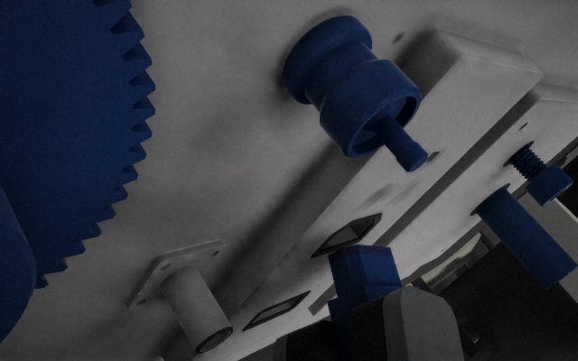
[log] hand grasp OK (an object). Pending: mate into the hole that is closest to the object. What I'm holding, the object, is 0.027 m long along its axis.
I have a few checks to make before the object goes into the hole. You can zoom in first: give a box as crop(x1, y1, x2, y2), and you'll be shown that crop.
crop(260, 190, 410, 340)
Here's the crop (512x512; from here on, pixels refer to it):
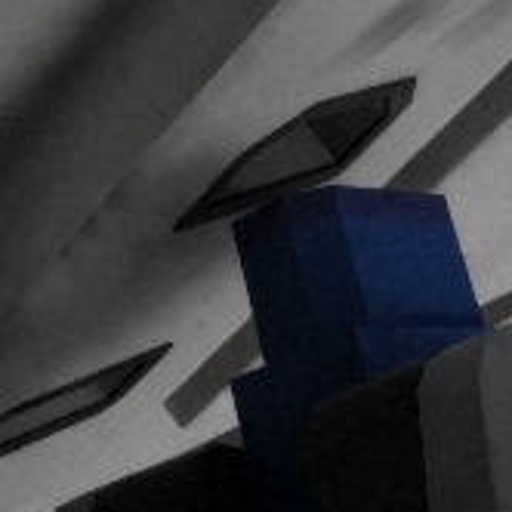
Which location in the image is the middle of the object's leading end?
(350, 208)
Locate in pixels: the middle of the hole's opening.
(309, 149)
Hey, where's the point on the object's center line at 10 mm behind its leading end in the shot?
(386, 340)
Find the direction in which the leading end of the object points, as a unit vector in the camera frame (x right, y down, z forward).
[-0.20, -0.89, 0.42]
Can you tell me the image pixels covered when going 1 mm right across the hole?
13.4
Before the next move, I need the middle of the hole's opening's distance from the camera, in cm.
13.5 cm
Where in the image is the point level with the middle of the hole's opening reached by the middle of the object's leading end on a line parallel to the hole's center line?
(307, 153)
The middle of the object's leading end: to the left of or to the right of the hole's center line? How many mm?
Left, 0.3 mm
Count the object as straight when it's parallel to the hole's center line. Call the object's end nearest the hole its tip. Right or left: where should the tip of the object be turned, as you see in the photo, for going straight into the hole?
left
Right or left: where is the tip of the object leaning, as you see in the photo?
right
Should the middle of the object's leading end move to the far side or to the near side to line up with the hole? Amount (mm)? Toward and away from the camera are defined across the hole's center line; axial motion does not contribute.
Near side, 0.5 mm
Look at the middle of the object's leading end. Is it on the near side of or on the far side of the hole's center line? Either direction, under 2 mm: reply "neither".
neither
